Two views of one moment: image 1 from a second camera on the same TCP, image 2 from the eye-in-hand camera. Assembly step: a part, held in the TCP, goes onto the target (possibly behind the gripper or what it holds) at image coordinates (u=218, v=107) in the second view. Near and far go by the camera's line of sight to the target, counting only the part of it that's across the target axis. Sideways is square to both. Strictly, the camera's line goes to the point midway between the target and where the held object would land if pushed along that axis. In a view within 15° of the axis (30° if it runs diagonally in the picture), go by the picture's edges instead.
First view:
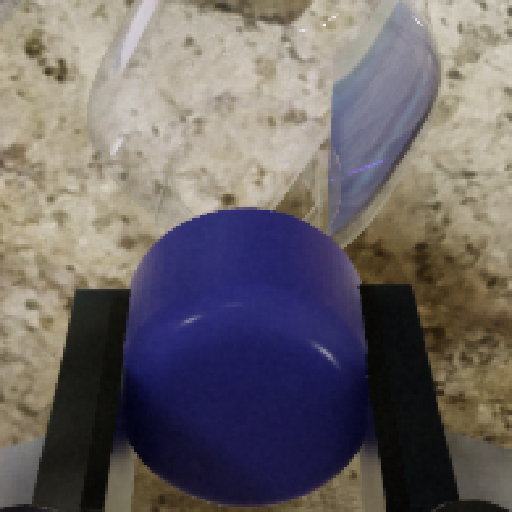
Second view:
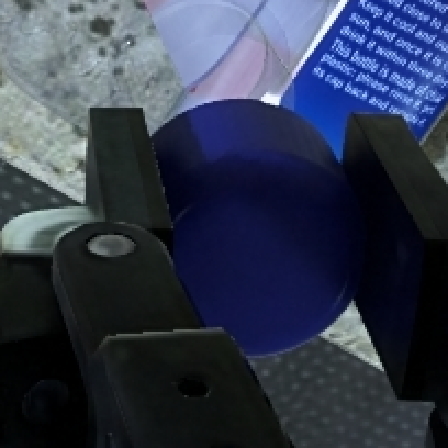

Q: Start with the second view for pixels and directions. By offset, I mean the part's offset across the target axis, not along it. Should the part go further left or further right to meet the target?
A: right
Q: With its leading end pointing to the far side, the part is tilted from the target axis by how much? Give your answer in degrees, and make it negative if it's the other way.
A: 5
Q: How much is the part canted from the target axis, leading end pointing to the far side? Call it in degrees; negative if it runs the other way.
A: 5
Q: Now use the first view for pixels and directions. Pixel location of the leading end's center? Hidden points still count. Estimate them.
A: (245, 311)
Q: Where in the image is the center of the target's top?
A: (236, 226)
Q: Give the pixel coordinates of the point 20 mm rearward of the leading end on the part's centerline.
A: (245, 419)
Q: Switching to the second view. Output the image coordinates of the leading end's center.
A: (232, 197)
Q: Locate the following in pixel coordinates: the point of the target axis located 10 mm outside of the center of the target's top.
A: (233, 136)
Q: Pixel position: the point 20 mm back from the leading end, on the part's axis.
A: (256, 272)
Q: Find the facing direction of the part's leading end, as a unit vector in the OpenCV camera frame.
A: [-0.03, -0.40, 0.91]
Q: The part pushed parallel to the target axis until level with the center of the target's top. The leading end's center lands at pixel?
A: (194, 118)
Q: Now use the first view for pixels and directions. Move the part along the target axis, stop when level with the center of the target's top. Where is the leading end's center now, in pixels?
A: (260, 216)
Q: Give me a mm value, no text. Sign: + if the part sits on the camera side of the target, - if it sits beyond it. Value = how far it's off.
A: 2.4
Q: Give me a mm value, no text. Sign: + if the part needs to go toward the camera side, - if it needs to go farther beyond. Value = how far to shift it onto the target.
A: -2.4
